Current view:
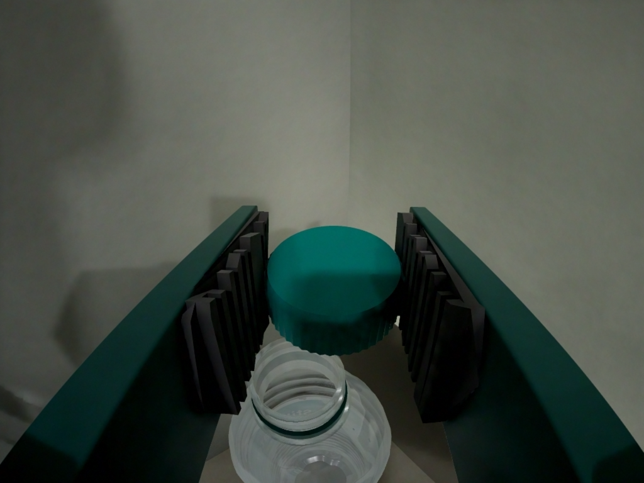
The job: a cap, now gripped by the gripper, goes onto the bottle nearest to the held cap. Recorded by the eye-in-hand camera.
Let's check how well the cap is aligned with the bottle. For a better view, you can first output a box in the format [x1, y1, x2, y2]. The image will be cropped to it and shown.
[190, 223, 450, 483]
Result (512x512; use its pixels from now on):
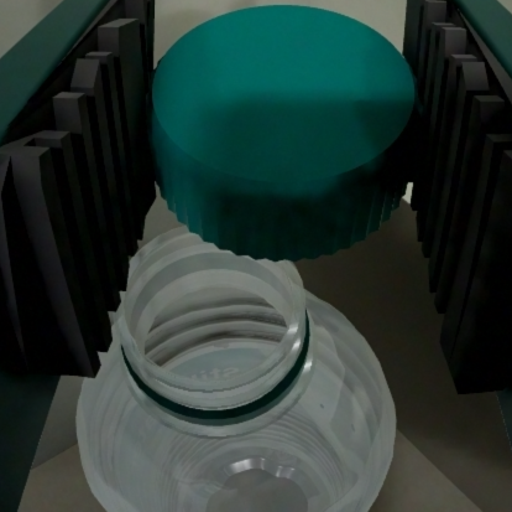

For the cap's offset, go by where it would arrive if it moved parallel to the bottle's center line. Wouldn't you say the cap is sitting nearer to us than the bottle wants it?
No

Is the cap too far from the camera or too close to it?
Too far from the camera, by 8.3 mm.

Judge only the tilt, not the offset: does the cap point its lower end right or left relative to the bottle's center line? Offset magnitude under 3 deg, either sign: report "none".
none

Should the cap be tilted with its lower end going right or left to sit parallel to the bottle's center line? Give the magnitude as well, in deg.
1 deg right

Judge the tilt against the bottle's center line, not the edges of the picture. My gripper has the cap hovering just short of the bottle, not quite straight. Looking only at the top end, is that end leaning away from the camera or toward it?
Away from the camera.
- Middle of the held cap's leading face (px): (282, 152)
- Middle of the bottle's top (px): (207, 298)
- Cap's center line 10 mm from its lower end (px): (283, 93)
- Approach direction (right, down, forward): [0.02, 0.76, 0.65]
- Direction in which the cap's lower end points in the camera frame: [0.02, 0.79, 0.61]
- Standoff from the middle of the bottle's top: 21.9 mm
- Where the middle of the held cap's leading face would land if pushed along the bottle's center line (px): (282, 243)
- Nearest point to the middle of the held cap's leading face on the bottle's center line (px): (190, 215)
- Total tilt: 3 deg
